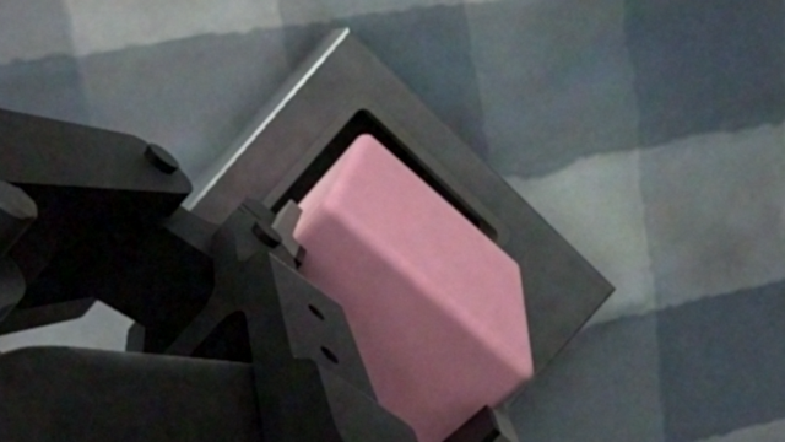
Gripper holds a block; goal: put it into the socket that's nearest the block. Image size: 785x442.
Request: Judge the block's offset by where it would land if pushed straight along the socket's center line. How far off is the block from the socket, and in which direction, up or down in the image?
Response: 2.7 mm down
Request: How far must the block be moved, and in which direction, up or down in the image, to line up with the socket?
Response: 2.7 mm up
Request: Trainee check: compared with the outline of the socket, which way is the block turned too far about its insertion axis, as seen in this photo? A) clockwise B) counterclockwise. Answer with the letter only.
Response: B
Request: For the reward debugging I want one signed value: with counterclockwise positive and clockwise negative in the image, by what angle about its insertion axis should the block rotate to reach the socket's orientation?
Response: -3°
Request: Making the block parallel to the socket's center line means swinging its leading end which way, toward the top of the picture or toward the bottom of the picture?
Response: down
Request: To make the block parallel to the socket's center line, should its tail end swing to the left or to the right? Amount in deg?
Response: right, 19°
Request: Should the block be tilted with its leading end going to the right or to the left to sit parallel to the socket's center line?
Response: left
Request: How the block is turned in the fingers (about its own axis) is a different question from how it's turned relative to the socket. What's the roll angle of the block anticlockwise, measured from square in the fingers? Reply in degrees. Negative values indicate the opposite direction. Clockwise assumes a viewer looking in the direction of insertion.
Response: 1
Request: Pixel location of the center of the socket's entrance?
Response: [368, 247]
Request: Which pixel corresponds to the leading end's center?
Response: [377, 269]
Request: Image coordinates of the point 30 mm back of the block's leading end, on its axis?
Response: [360, 328]
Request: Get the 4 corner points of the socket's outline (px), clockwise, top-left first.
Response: [362, 104], [501, 235], [373, 379], [223, 260]
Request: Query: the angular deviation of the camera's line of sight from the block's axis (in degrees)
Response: 25°
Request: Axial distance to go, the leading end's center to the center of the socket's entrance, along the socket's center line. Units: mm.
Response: 11.2 mm
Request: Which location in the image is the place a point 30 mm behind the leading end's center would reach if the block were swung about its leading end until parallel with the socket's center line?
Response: [409, 308]
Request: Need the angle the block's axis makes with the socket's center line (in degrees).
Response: 21°
